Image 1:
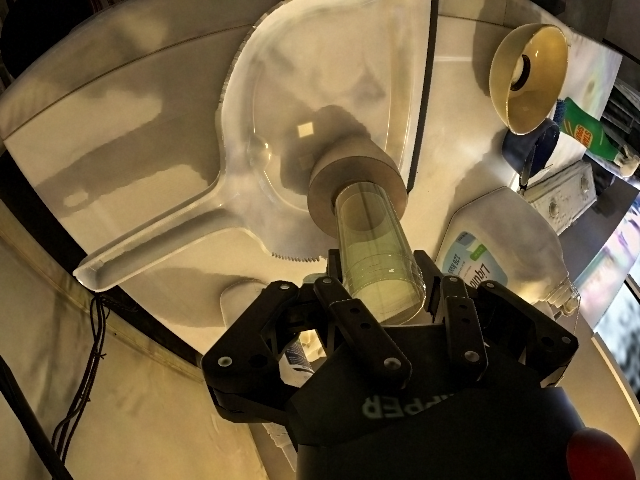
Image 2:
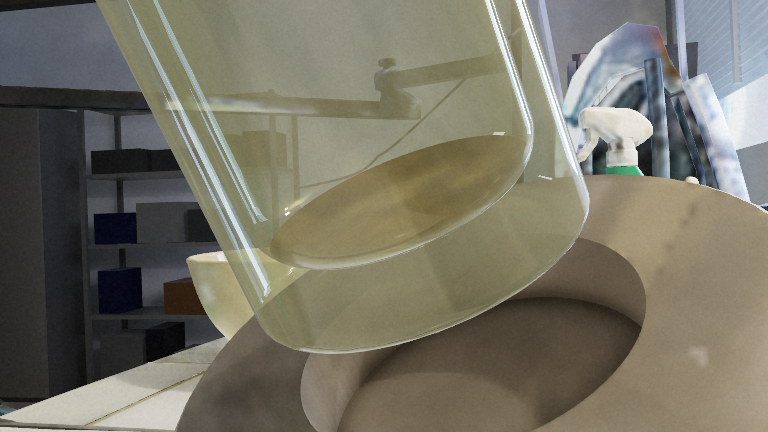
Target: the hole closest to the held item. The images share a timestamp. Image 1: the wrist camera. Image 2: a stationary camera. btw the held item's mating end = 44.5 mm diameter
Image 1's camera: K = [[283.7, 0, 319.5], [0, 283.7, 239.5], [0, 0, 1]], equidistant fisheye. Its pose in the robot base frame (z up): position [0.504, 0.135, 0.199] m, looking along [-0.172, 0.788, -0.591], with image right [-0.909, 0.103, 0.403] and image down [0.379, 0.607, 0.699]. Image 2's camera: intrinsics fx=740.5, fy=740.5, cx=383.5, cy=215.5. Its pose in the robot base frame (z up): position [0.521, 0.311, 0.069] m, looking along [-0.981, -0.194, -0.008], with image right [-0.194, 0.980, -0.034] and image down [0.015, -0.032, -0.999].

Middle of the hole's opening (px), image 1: [357, 203]
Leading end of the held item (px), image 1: [362, 206]
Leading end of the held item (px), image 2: [422, 258]
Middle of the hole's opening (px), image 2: [463, 327]
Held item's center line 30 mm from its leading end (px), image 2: [332, 38]
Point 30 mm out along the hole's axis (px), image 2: [380, 116]
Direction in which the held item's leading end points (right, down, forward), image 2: [0.37, 0.88, 0.31]
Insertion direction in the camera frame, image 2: [0.36, 0.86, 0.38]
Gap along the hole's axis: 9 mm
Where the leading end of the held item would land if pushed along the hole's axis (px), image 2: [446, 316]
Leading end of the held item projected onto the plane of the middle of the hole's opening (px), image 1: [361, 200]
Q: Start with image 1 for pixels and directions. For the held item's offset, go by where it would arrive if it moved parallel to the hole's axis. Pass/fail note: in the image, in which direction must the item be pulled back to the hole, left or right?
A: Left
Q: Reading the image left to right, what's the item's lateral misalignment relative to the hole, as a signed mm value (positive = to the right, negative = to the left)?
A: +4 mm
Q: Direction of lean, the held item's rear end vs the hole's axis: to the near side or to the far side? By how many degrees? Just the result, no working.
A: Near side, 1.3°
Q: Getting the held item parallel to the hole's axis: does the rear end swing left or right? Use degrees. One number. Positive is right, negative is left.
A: -3.9
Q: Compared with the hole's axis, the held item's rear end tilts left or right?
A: Right
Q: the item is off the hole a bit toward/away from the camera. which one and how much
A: toward, 2 mm
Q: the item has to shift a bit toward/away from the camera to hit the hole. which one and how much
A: away, 2 mm
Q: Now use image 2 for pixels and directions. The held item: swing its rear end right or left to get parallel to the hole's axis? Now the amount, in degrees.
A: Right, 0.4°
